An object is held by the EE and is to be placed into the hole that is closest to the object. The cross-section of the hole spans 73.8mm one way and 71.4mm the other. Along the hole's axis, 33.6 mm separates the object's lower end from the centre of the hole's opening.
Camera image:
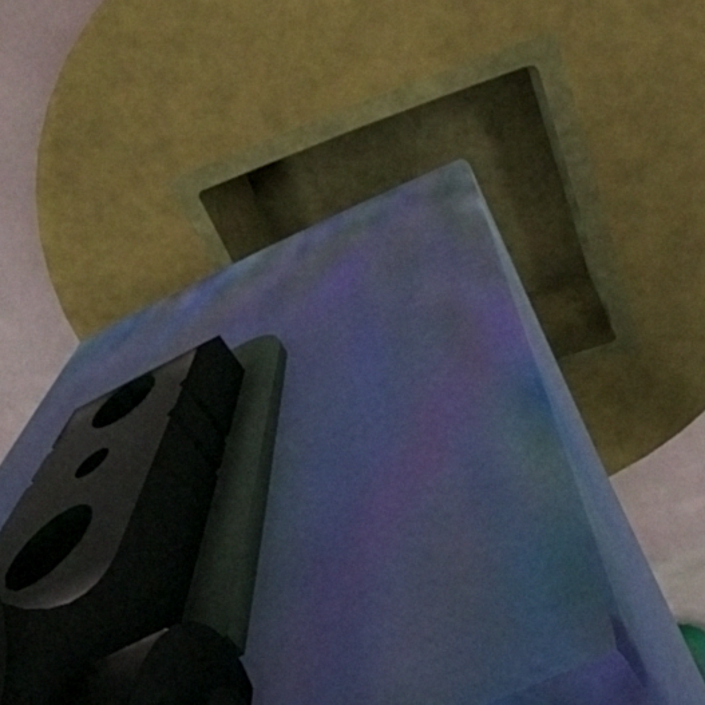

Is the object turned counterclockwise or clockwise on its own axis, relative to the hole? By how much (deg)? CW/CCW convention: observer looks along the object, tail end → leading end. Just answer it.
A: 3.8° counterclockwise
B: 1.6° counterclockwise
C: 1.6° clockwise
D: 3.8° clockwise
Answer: A
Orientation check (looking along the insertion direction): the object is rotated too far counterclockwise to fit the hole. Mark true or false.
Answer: True
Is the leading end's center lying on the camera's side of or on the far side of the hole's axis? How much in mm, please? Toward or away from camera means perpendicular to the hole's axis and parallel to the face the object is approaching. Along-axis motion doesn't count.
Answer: 7 mm to the far side
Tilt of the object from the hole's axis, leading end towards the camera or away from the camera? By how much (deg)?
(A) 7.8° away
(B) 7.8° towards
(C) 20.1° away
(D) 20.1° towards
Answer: A
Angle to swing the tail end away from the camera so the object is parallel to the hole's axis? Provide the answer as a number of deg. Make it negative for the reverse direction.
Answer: 7.8
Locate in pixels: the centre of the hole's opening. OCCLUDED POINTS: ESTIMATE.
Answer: [414, 273]
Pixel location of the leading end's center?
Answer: [352, 409]
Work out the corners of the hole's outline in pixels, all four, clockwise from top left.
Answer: [183, 187], [536, 62], [620, 348], [324, 427]
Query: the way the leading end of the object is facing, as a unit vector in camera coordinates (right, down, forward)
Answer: [-0.04, -0.33, 0.94]
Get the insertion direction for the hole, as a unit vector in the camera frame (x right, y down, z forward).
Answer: [0.02, -0.46, 0.89]
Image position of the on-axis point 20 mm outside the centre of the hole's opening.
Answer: [415, 332]
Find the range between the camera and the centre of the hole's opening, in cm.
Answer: 14.5 cm
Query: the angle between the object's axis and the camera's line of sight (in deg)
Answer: 37.6
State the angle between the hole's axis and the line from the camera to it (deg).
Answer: 34.1
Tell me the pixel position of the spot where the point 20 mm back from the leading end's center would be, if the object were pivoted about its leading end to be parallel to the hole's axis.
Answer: [341, 510]
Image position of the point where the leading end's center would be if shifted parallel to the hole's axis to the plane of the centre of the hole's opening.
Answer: [364, 295]
